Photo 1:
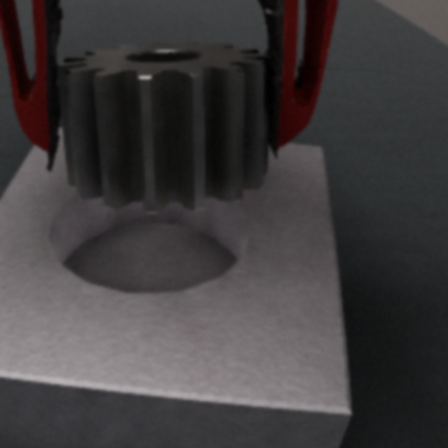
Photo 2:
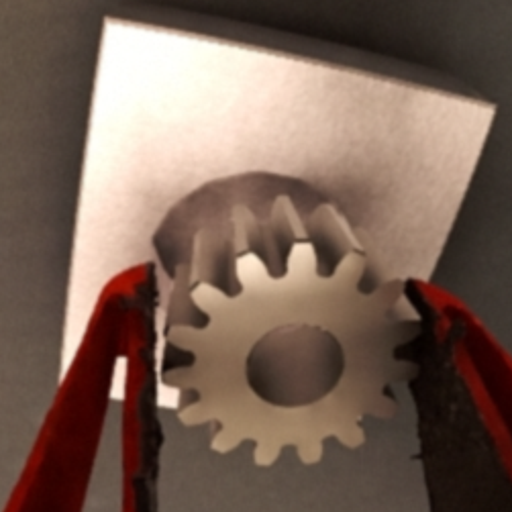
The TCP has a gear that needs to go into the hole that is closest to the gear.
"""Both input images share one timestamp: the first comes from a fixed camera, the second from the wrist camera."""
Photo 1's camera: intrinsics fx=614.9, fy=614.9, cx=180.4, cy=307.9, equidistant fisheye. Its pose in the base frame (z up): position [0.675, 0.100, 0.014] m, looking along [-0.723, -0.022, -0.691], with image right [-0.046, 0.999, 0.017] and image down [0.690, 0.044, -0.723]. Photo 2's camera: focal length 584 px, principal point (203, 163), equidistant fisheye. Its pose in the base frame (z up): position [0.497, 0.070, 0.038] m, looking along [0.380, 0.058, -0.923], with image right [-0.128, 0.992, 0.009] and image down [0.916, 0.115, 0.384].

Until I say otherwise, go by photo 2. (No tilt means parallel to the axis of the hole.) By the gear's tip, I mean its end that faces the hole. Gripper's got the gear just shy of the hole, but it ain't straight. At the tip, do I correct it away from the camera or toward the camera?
Toward

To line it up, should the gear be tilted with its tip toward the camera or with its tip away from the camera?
Tilt it 11.0° with its tip toward the camera.
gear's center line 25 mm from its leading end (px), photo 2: (295, 365)
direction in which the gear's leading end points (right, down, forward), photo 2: [0.02, -0.20, 0.98]
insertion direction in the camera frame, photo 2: [-0.01, -0.38, 0.92]
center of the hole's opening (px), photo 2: (252, 267)
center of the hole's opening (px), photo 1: (149, 225)
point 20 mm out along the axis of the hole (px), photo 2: (261, 325)
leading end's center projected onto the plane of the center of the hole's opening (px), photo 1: (167, 222)
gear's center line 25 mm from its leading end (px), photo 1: (163, 58)
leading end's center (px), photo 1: (167, 173)
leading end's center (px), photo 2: (279, 299)
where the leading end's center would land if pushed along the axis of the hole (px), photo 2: (271, 264)
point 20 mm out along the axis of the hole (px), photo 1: (148, 147)

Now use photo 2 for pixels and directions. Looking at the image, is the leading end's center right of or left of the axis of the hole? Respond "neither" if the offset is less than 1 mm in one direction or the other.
right
